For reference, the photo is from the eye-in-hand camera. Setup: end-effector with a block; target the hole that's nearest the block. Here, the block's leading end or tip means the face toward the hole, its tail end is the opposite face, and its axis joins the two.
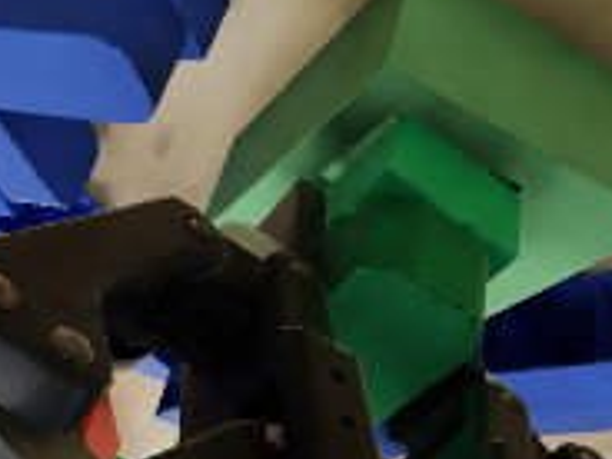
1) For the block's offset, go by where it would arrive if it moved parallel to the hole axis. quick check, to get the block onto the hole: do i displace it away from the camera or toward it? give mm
away from the camera, 6.5 mm

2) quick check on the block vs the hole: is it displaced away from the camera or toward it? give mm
toward the camera, 6.5 mm

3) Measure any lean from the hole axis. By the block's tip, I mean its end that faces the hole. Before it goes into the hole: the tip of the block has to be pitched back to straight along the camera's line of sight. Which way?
Toward the lens

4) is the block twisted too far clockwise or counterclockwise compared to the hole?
clockwise

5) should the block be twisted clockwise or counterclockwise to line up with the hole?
counterclockwise
